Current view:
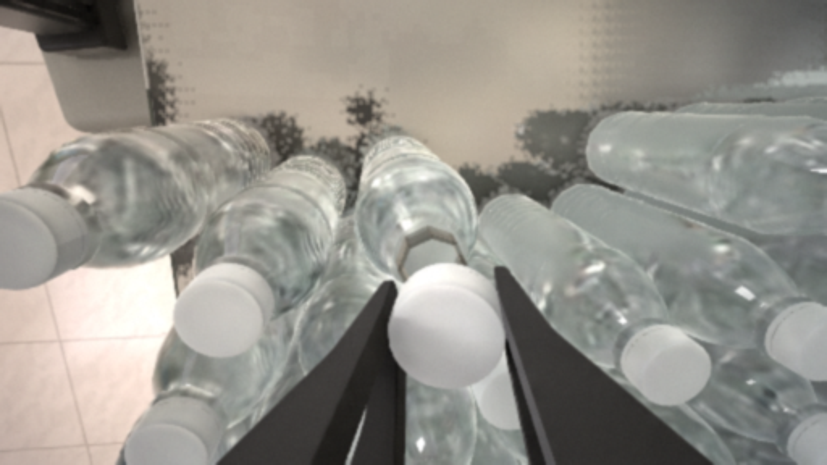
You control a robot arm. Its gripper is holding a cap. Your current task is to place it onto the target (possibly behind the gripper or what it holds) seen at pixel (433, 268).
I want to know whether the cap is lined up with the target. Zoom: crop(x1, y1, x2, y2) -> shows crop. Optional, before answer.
crop(360, 200, 550, 390)
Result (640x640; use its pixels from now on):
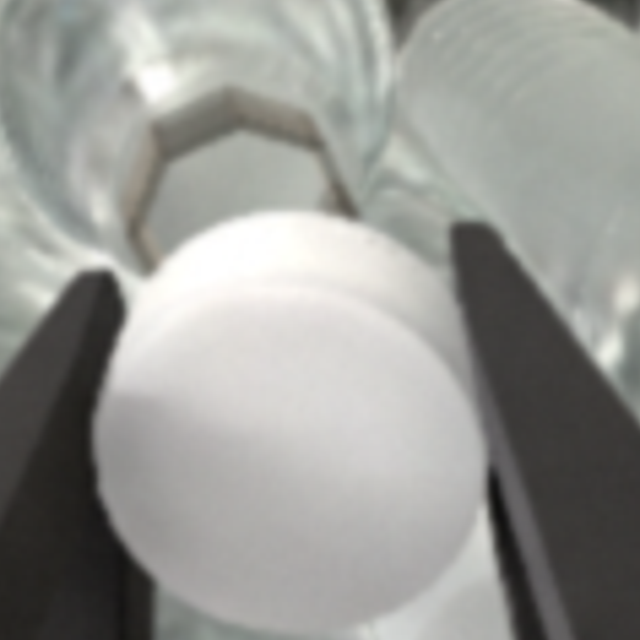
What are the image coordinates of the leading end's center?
(296, 377)
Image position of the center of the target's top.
(245, 228)
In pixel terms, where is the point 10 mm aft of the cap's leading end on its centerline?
(288, 439)
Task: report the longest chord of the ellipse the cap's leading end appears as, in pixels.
361
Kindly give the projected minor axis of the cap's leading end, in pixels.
323
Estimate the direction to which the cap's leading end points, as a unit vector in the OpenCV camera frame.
[0.13, -0.27, 0.95]
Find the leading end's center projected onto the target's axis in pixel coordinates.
(293, 358)
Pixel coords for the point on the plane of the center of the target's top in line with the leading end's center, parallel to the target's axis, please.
(247, 243)
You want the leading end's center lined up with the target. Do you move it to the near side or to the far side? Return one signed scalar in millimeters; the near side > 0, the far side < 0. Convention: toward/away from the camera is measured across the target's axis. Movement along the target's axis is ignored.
1.6
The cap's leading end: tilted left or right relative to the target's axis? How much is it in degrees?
12° right
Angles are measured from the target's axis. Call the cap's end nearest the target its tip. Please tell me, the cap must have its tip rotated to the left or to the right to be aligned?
To the left.
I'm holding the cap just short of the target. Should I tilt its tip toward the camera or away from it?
Toward the camera.
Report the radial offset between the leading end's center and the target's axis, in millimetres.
1.7
